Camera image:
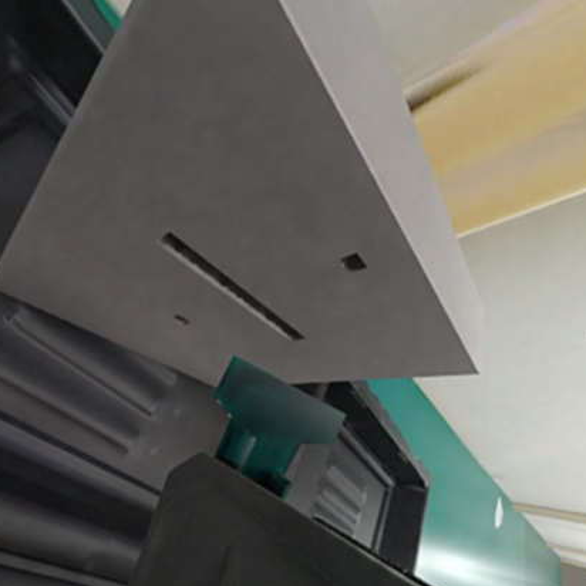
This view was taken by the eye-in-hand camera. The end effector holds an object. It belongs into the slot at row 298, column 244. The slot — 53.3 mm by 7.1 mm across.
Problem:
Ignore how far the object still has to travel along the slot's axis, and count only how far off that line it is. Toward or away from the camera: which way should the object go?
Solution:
Toward the camera
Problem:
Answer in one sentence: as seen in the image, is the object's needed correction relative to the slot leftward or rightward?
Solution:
Its needed correction is leftward.
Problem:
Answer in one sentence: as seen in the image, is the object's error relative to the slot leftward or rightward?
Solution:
Its error is rightward.
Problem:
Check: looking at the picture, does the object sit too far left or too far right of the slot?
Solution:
Too far right
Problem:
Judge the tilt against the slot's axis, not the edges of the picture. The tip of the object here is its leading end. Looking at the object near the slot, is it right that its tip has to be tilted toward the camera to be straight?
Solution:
No
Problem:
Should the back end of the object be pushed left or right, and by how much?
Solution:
Right, 12.0°
